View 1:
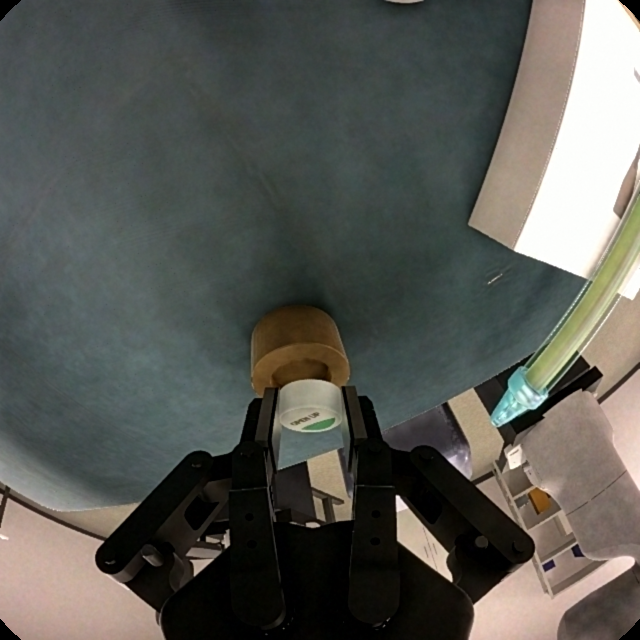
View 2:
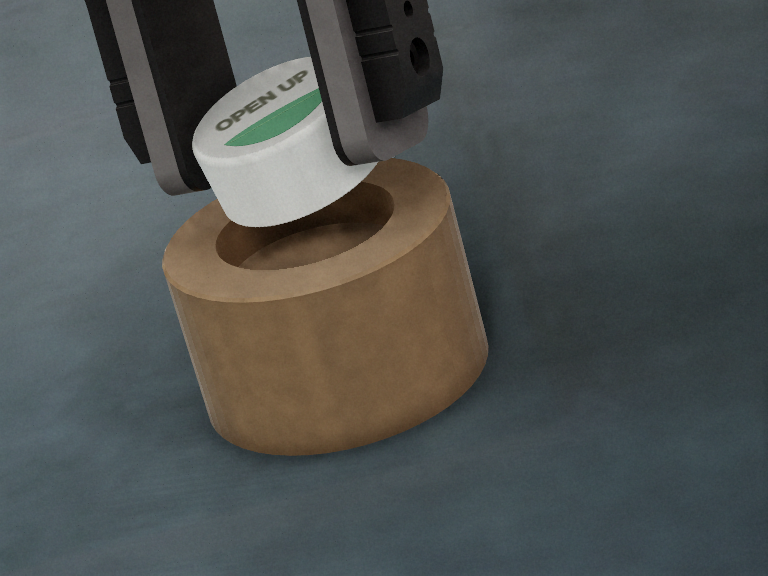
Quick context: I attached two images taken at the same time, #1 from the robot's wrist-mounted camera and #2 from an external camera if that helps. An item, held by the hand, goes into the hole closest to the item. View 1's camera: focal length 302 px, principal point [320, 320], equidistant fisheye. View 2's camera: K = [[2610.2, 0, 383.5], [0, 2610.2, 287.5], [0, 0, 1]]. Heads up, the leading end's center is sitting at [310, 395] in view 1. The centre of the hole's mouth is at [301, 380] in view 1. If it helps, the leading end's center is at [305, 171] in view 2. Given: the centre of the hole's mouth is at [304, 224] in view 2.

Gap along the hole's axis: 10.4 mm
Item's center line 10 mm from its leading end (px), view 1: [310, 413]
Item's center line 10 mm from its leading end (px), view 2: [280, 124]
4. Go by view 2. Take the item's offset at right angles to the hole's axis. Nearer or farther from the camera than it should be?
nearer
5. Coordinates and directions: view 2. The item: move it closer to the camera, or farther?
Farther
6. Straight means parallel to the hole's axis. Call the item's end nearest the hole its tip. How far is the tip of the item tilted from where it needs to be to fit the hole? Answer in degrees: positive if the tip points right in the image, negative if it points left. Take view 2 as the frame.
+11°
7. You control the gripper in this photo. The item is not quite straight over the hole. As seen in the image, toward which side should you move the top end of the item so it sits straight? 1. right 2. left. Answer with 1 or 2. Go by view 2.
1
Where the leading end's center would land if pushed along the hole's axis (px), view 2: [320, 224]
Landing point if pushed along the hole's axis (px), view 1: [307, 379]
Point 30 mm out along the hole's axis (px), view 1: [309, 429]
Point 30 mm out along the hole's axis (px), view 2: [260, 68]
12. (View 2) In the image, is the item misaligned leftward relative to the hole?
No
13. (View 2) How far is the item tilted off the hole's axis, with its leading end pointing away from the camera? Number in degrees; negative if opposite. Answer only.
3
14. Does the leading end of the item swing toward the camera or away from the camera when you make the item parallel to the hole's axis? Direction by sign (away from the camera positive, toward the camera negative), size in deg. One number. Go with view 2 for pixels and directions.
-3
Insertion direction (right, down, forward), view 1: [-0.16, -0.61, 0.78]
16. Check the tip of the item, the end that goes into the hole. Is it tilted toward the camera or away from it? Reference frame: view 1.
Toward the camera
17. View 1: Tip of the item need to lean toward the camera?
No
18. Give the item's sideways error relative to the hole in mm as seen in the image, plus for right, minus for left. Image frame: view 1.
+3.2 mm
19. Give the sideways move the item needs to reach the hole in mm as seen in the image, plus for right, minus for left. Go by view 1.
-3.2 mm
